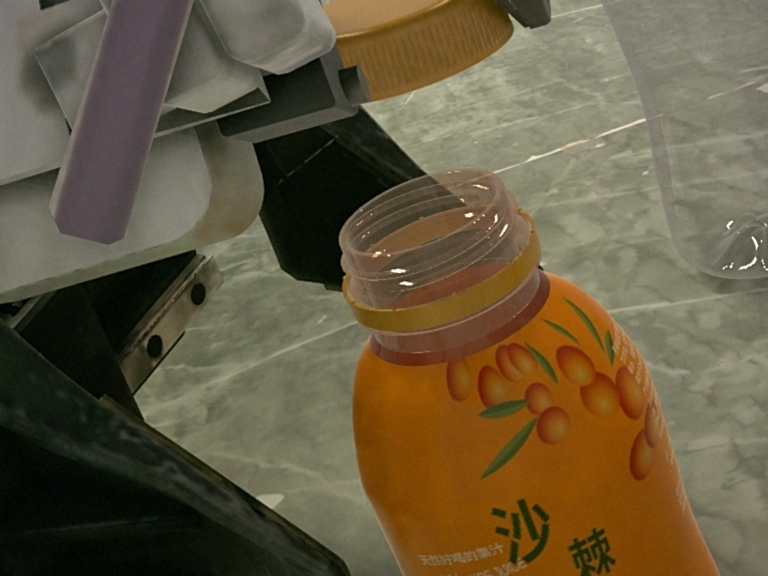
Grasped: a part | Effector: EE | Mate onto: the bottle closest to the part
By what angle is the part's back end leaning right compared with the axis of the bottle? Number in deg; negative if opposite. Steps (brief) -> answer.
Leading end at x=411, y=62
10 mm back along its center line: x=394, y=12
If it were straight, that would be at x=393, y=14
The difference has a component of 1.5 px right
At about 5.37 px/mm, that's 1.5 / 5.37 = 0.3 mm
Its back end leans asin(0.3 / 10) = 2° that way, so its leading end points left
Final answer: 2

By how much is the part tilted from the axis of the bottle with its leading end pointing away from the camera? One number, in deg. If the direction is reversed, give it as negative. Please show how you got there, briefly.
If it were straight, the part would be seen about 71° from end-on
It's seen about 76° from end-on
Its back end leans 76 - 71 = 5° farther from the camera, so its leading end points closer to the camera
Final answer: -5
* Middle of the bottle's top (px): x=420, y=210
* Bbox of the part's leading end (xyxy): [311, 20, 514, 107]
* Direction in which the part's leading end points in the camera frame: [0.32, 0.88, 0.35]
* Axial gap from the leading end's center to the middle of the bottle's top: 29.7 mm
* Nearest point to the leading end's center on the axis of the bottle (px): x=368, y=76
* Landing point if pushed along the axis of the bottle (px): x=462, y=198
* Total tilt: 5 deg
